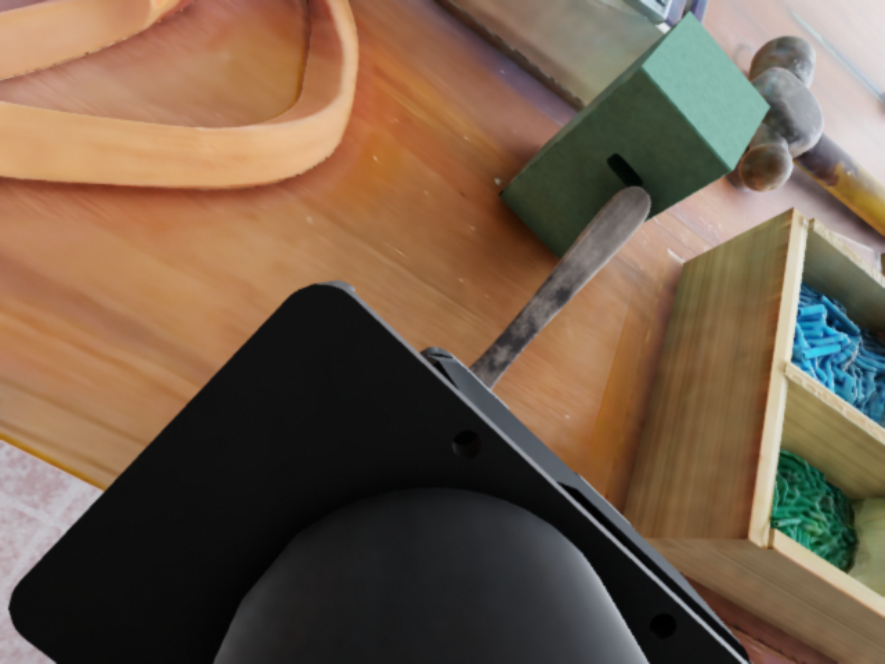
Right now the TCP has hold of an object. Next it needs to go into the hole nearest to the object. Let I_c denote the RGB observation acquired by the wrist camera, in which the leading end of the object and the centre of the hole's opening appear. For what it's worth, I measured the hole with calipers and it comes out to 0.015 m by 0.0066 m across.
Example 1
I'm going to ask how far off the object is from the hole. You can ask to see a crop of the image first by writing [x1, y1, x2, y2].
[550, 140, 720, 310]
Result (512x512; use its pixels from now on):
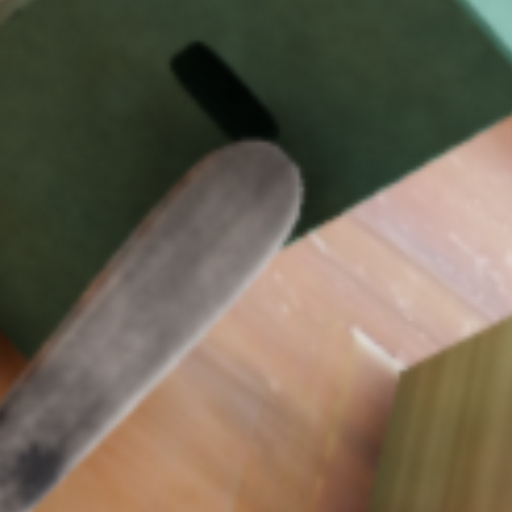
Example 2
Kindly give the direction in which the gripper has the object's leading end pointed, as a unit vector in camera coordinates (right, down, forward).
[0.66, -0.73, 0.18]
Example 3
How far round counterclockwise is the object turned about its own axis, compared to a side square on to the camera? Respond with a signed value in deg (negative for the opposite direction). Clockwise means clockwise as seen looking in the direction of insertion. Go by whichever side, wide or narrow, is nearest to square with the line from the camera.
-14
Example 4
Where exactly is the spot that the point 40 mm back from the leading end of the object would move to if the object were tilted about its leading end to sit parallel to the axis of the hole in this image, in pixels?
(129, 372)
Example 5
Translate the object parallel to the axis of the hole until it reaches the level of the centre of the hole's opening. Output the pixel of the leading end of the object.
(289, 143)
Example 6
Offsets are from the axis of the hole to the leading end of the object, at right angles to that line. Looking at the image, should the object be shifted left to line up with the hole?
Yes
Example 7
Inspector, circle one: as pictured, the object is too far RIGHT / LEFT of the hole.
Right
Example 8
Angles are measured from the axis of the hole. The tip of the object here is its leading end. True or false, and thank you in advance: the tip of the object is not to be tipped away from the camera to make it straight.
False
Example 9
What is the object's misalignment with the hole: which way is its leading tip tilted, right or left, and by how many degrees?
Right, 5 degrees
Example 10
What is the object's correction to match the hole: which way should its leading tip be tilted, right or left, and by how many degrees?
Left, 5 degrees
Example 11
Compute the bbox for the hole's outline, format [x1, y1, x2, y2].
[170, 42, 279, 152]
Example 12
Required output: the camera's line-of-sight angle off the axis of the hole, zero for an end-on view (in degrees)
38°
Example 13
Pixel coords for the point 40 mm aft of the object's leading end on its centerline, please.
(60, 407)
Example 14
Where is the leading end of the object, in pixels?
(278, 159)
